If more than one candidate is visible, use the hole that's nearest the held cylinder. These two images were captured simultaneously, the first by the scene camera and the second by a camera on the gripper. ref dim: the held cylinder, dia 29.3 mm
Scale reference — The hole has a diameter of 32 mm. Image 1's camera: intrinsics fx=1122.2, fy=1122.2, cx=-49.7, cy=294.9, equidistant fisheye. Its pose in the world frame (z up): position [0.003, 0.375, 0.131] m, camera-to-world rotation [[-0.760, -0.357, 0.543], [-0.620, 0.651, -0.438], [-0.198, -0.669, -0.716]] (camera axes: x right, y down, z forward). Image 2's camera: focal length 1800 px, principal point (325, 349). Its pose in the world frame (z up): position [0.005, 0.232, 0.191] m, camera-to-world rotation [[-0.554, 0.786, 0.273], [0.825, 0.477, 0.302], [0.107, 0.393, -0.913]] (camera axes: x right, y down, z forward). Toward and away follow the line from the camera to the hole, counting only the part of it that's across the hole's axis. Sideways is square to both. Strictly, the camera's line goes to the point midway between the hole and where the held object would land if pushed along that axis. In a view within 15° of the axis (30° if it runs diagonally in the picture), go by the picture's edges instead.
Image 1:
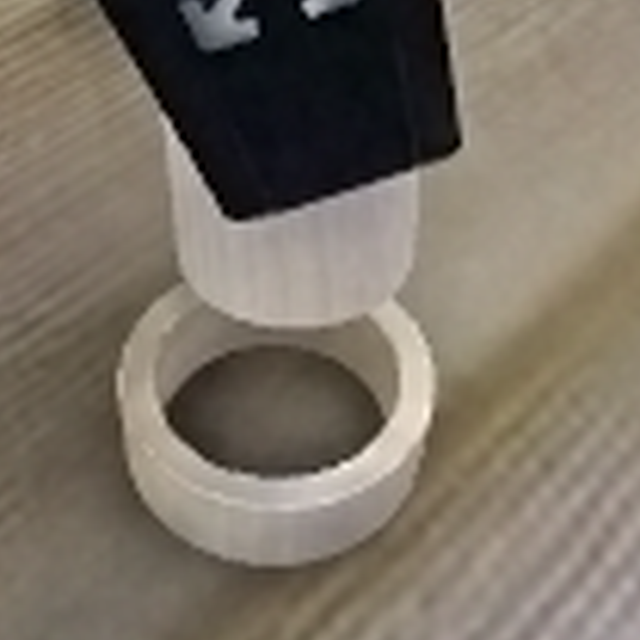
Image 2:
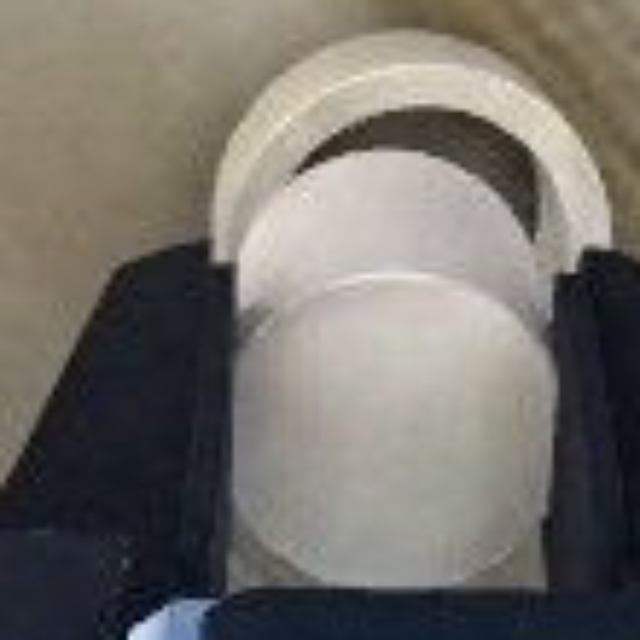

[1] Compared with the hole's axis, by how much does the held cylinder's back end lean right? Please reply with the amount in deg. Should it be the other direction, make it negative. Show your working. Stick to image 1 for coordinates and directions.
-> Leading end at (295, 248)
10 mm back along its center line: (294, 181)
If it were straight, that would be at (297, 187)
The difference has a component of 2.8 px left
At about 8.45 px/mm, that's 2.8 / 8.45 = 0.3 mm
Its back end leans asin(0.3 / 10) = 2° that way, so its leading end points right
Final answer: -2
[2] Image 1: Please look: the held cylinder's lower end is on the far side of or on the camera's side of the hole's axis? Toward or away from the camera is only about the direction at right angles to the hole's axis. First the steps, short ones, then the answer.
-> Image 1: leading end at (295, 248), hole at (276, 370)
Image 2: leading end at (384, 294), hole at (417, 258)
Let g be the gap along the axis, d the offset away from image 1's camera, and s the offset to the right in image 1
s ≈ 1.9 mm
In image 1 it looks 15.0 mm out along the axis: 0.62 g + 0.79 d - 0.01 s = 15.0
In image 2 it looks 1.9 mm out along the axis: 0.38 g - 0.48 d - 0.79 s = 1.9
Solving: g = 16.6 mm, d = 6.0 mm
Final answer: far side
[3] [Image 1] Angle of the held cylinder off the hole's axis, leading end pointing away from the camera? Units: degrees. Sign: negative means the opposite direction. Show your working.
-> If it were straight, the held cylinder would be seen about 44° from end-on
It's seen about 51° from end-on
Its back end leans 51 - 44 = 7° away from the camera, so its leading end points towards the camera
Final answer: -7
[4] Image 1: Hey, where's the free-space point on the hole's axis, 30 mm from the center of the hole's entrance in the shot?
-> (281, 201)
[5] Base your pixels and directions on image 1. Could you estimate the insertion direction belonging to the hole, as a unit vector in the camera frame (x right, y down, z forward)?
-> [0.20, 0.67, 0.72]
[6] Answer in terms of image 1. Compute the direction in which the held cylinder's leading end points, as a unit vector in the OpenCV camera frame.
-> [0.20, 0.75, 0.63]
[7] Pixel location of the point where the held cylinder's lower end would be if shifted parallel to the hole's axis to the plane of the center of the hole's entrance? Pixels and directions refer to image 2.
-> (363, 236)
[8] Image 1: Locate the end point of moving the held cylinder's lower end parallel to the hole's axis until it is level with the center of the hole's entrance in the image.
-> (292, 334)
